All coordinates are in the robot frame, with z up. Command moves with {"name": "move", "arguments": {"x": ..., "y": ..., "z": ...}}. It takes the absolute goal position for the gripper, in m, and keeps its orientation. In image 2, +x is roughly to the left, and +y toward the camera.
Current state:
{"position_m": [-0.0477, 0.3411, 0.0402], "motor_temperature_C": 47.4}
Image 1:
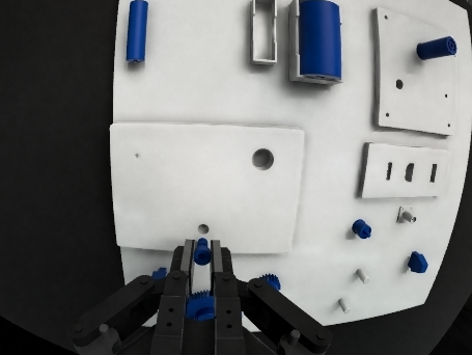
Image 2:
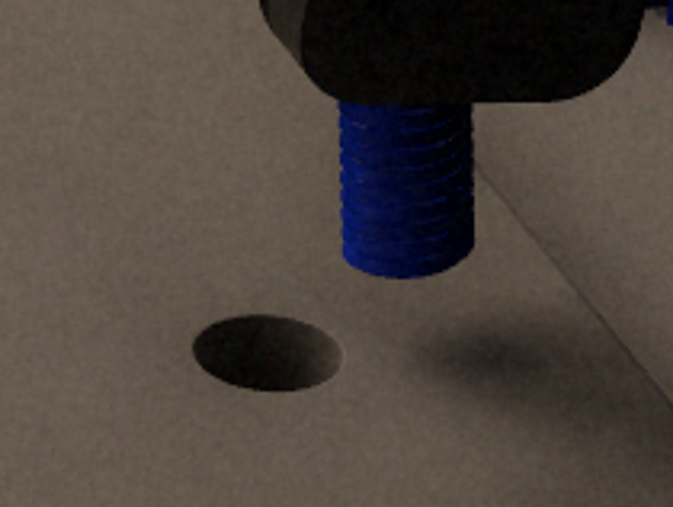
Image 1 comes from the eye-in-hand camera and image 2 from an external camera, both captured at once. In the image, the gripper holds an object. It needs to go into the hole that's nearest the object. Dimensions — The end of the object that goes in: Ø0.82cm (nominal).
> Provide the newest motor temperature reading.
47.4 C
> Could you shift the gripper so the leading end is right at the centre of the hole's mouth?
{"name": "move", "arguments": {"x": -0.0394, "y": 0.3437, "z": 0.0341}}
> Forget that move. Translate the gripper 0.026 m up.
{"name": "move", "arguments": {"x": -0.0477, "y": 0.3411, "z": 0.0662}}
